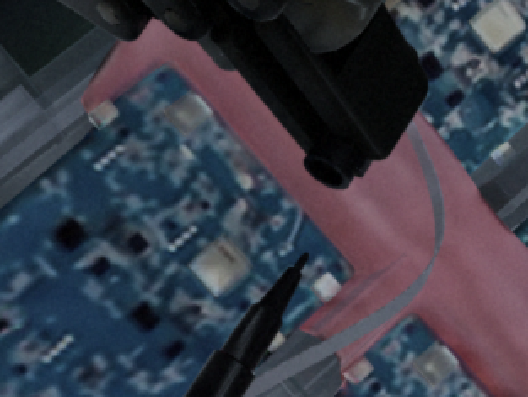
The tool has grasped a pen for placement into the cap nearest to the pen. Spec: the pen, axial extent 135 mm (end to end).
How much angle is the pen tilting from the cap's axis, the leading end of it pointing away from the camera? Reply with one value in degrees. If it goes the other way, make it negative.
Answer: -1
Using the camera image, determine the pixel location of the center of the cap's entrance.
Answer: (326, 172)
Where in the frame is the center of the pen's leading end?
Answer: (307, 253)
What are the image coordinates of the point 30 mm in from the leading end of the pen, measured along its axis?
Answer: (225, 378)
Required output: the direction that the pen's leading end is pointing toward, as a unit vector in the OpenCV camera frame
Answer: [0.55, -0.82, 0.14]
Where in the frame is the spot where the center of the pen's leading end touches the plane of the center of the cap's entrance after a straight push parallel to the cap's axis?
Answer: (351, 184)
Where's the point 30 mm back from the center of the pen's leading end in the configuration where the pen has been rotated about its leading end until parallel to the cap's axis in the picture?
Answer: (226, 379)
